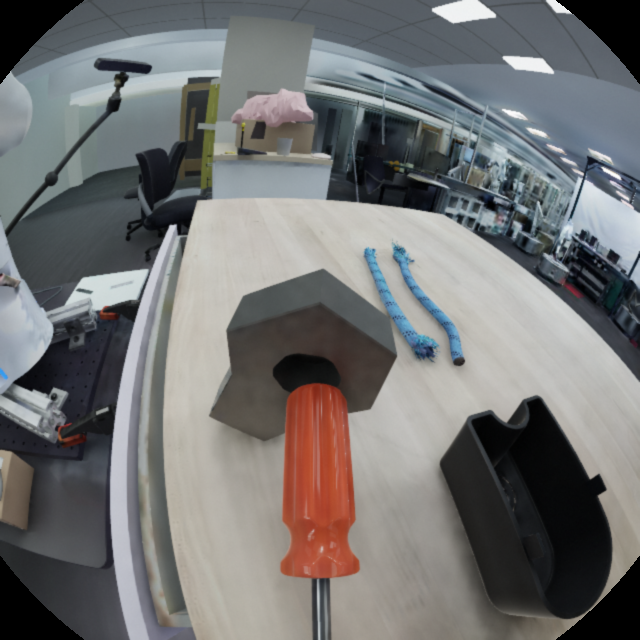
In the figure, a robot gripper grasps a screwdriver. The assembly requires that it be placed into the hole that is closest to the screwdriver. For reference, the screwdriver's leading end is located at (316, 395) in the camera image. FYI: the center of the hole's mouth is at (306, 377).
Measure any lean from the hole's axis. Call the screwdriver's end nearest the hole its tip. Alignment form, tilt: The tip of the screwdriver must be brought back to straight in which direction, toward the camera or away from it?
The tip must be brought back 4° away from the camera.

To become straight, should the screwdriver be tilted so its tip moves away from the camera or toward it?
It should be tilted so its tip moves away from the camera.

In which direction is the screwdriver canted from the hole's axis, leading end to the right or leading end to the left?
left

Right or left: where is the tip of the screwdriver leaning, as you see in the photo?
left

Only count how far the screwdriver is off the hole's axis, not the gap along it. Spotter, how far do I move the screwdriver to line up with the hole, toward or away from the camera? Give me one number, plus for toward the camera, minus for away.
+9 mm

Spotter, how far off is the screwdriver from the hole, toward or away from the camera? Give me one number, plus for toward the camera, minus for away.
-9 mm

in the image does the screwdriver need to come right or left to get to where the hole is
left
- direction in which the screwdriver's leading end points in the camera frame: [-0.02, -0.68, 0.73]
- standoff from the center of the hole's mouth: 4 mm
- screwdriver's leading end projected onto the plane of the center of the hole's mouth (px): (317, 388)
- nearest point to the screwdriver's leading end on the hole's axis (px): (305, 383)
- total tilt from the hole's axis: 6 degrees
